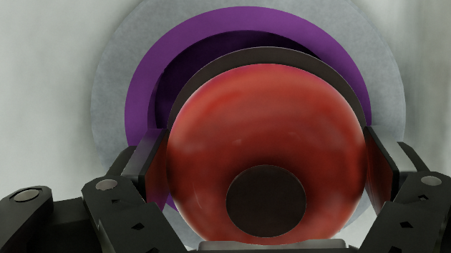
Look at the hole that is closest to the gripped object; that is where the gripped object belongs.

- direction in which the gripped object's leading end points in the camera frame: [0.00, -0.32, 0.95]
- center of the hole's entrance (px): (247, 127)
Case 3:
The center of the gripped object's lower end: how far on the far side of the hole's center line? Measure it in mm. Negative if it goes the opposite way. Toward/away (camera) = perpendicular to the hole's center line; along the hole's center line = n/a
3
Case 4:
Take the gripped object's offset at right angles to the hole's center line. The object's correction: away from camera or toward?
Toward the camera.
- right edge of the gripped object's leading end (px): (365, 141)
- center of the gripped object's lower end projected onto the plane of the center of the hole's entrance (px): (266, 136)
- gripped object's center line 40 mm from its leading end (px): (269, 196)
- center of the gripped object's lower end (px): (266, 140)
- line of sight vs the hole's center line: 22°
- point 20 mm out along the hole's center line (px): (246, 150)
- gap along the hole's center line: 3 mm
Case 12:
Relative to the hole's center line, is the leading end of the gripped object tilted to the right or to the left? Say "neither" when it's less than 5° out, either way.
neither
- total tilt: 0°
